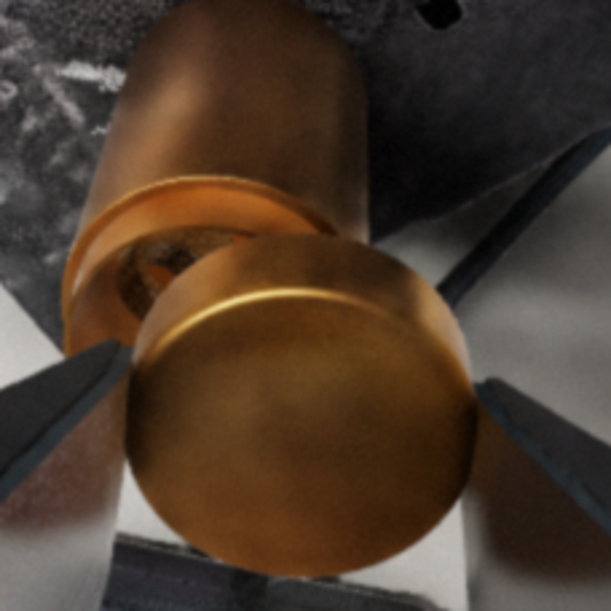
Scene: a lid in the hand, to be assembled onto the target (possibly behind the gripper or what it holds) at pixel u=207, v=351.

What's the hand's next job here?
Tilt the lid's rear end 3° further from the camera, pivoting on its leading end. Shift the lid 10 mm to the left and 3 mm further from the camera. Then guide it straight on.
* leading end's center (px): (300, 380)
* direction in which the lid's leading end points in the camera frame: [0.06, -0.43, 0.90]
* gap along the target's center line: 7 mm
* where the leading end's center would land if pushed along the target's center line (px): (302, 340)
